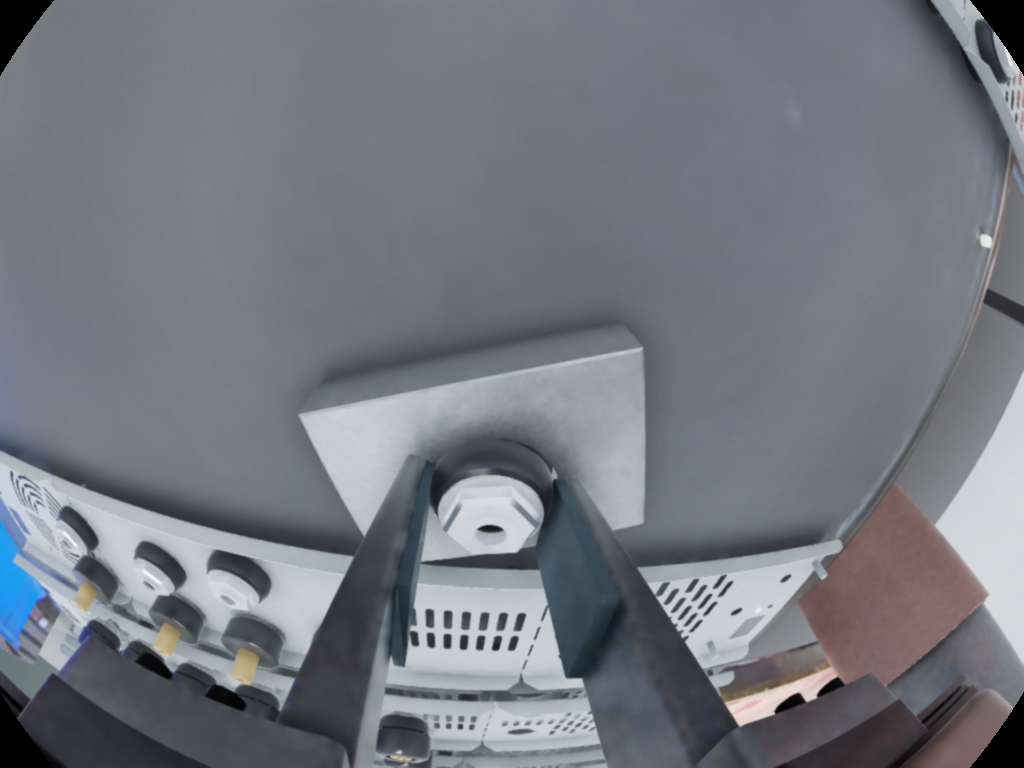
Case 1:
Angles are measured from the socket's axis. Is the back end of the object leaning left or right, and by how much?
Left, 2°

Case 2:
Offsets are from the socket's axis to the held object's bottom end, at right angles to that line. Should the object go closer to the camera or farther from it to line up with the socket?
Farther

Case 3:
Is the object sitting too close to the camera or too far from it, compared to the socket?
Too close

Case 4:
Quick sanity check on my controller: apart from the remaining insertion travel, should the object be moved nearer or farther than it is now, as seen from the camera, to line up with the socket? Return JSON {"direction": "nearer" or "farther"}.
{"direction": "farther"}
